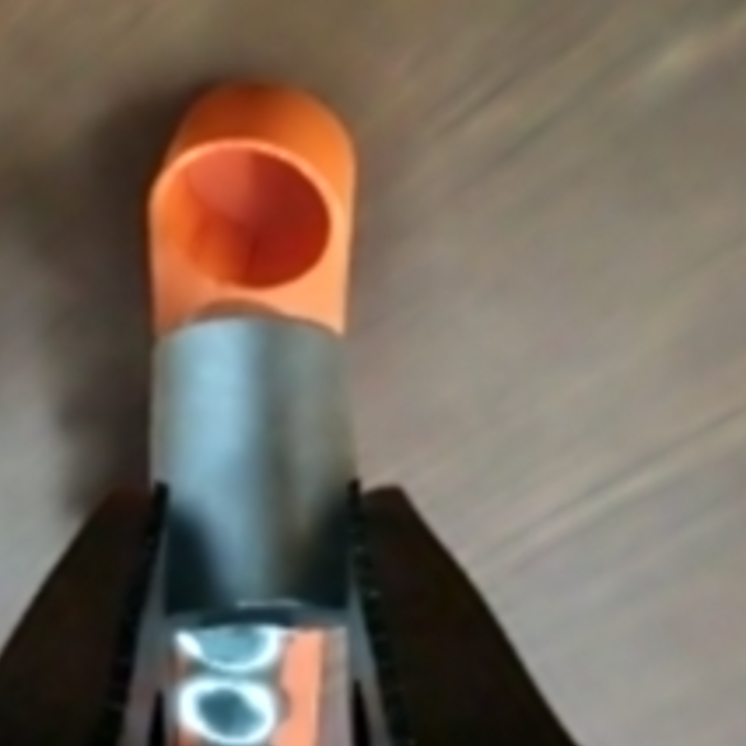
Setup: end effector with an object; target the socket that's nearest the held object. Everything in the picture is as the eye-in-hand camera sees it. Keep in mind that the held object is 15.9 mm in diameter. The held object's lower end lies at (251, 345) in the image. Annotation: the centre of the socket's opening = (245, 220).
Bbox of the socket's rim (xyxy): [162, 147, 329, 289]
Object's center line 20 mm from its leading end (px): (259, 614)
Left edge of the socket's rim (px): (163, 197)
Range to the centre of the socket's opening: 12.1 cm
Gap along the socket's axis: 18 mm
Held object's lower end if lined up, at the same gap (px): (209, 345)
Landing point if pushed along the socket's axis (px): (281, 219)
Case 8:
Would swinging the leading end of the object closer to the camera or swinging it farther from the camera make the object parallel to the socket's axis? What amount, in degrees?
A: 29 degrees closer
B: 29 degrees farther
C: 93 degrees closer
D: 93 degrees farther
B
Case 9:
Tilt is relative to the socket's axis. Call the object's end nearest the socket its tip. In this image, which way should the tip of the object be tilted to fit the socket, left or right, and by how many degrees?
Right, 16 degrees
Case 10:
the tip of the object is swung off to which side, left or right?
left
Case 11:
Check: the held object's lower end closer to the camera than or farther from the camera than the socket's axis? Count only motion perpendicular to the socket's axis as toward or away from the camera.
Closer
